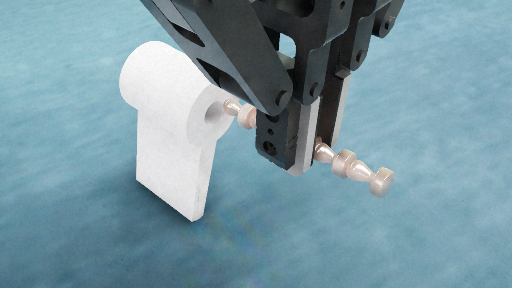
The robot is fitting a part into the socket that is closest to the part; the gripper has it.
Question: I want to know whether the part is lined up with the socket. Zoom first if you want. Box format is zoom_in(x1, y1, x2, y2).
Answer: zoom_in(180, 40, 280, 140)
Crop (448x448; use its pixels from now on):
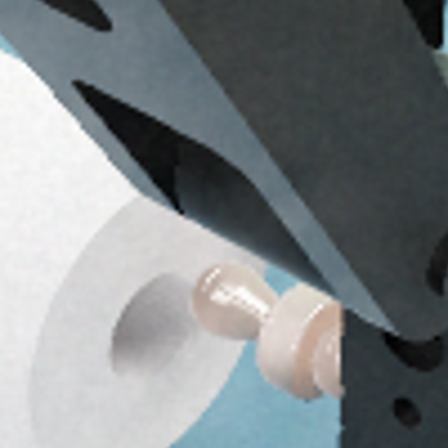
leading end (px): [207, 289]
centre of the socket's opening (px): [153, 328]
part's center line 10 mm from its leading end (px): [282, 327]
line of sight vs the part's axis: 54 degrees
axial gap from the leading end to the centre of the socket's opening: 1.2 mm
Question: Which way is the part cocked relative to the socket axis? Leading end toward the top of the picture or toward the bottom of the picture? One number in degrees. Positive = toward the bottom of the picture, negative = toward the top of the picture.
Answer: +2
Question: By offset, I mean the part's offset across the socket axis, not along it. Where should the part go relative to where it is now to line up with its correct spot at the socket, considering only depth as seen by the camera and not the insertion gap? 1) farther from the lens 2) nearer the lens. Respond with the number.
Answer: 2
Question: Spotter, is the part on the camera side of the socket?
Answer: No
